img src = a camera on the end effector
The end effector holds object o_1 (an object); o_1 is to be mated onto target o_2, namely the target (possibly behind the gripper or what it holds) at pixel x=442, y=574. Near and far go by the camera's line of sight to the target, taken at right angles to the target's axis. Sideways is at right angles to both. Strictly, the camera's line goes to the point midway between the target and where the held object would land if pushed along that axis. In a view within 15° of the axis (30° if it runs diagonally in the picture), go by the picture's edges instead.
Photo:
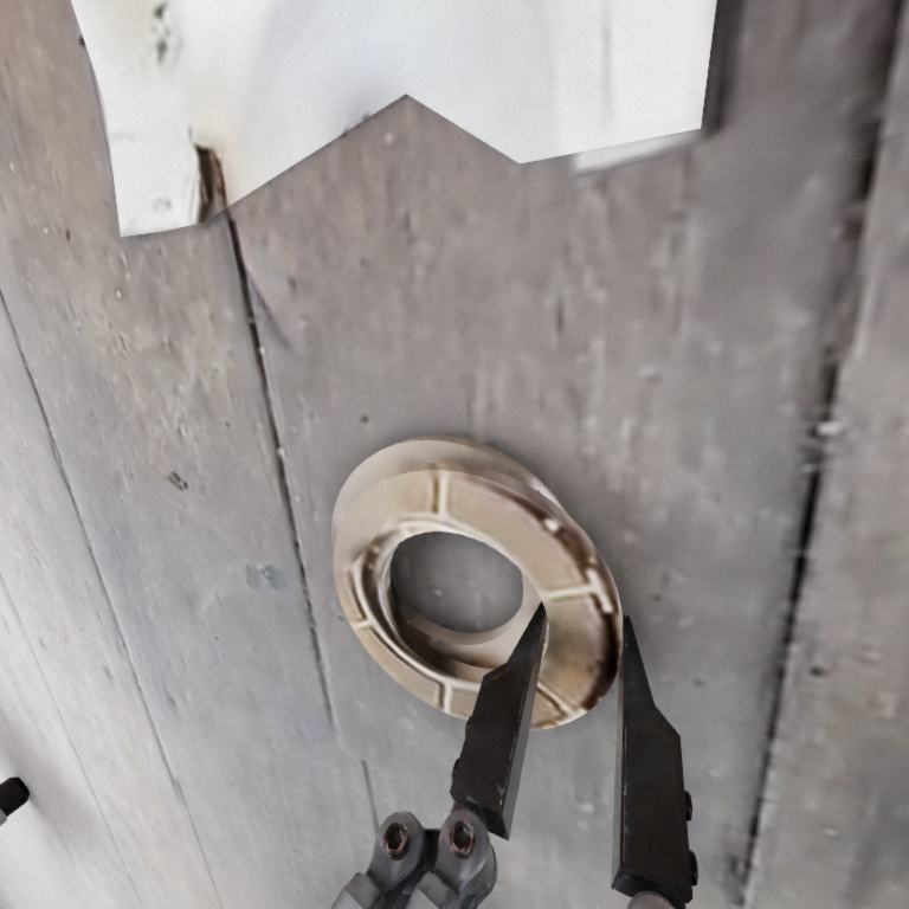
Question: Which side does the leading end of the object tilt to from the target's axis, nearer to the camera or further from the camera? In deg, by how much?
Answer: Nearer, 2°
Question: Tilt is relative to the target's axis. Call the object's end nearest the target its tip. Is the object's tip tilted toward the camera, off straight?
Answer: Yes.
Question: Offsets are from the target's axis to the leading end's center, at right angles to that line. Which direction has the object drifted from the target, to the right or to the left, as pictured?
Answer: It has drifted to the right.
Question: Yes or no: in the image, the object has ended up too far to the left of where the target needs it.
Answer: No
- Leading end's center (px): [464, 598]
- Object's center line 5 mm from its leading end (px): [459, 608]
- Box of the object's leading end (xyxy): [344, 462, 622, 713]
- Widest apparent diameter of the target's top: 284 px
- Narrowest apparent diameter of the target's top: 218 px
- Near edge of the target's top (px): [512, 467]
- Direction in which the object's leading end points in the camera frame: [0.38, -0.32, 0.87]
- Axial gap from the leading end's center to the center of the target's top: 5 mm
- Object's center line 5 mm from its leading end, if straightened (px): [459, 607]
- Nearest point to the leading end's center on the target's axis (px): [436, 581]
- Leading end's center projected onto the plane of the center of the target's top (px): [469, 591]
